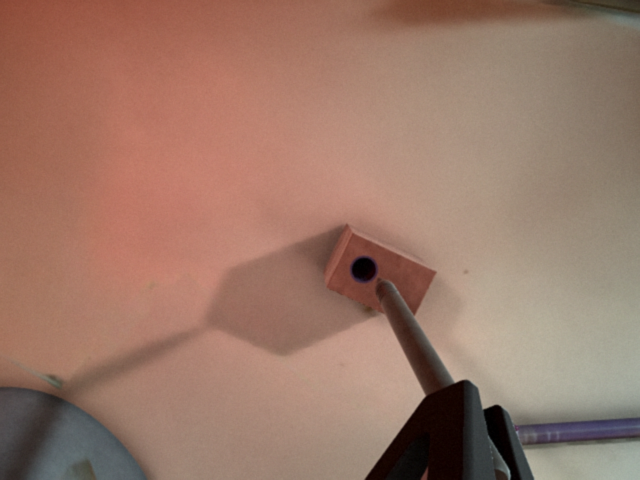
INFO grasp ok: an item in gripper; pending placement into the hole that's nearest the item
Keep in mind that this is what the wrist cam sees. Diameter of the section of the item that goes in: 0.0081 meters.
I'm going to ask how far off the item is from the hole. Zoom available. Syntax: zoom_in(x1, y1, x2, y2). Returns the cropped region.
zoom_in(330, 230, 430, 330)
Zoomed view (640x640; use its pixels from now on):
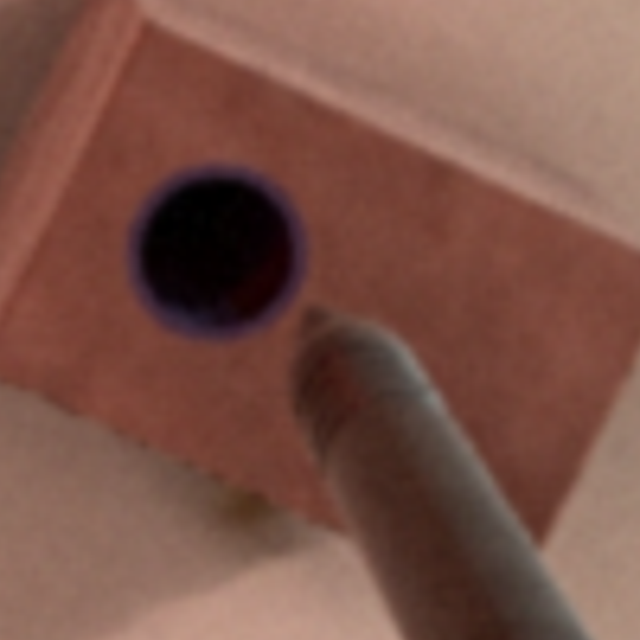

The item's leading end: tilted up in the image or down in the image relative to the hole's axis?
Up

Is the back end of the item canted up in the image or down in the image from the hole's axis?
Down

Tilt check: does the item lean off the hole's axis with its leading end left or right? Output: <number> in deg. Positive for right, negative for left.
-1.3

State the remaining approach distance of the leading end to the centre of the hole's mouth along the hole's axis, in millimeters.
Hard to tell from nearly end-on: about 3 to 30 mm. A side view would settle it.

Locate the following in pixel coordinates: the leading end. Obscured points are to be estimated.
(308, 309)

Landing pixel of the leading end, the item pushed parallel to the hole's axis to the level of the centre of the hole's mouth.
(293, 284)

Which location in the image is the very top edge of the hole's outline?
(218, 176)

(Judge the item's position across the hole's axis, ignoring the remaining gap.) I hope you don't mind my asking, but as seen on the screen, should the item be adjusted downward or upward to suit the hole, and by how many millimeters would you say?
Upward, 2.2 mm

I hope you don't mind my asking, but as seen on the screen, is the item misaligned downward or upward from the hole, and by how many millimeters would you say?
Downward, 2.2 mm

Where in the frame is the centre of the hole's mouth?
(217, 253)

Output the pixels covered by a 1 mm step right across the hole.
15.0

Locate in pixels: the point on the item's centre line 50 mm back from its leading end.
(461, 580)

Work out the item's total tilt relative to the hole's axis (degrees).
4.3°
